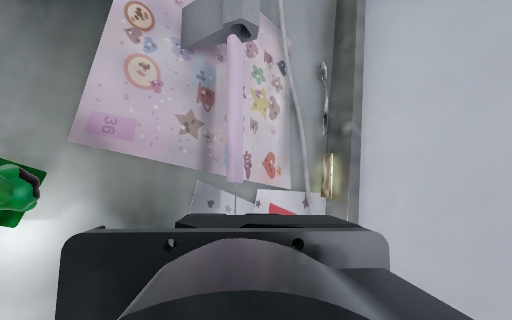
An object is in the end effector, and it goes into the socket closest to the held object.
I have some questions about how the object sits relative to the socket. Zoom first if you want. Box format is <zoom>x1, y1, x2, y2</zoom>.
<zoom>170, 0, 290, 120</zoom>
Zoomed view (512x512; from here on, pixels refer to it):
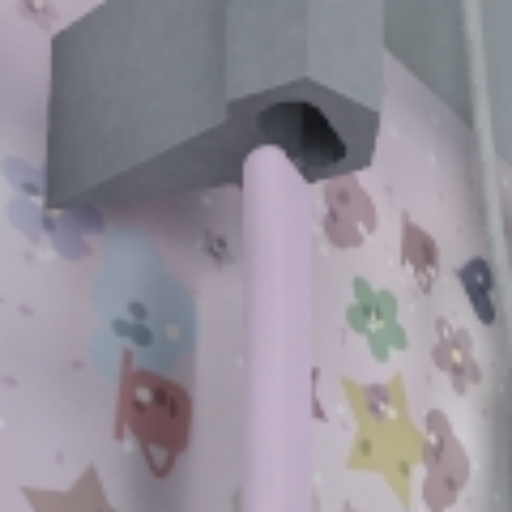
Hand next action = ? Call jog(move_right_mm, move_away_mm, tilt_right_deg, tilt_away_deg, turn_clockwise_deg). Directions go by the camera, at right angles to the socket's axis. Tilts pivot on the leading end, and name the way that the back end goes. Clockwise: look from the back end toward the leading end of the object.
jog(4.2, 2.6, 0, 2, 0)
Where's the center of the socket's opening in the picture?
(302, 136)
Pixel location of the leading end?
(278, 166)
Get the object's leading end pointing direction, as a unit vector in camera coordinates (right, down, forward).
[0.00, -0.99, 0.14]
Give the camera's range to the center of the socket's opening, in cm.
20.5 cm
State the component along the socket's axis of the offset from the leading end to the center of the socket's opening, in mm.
7.7 mm
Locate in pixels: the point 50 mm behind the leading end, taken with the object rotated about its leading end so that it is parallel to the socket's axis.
(274, 441)
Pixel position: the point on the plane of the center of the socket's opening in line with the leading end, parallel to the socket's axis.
(279, 125)
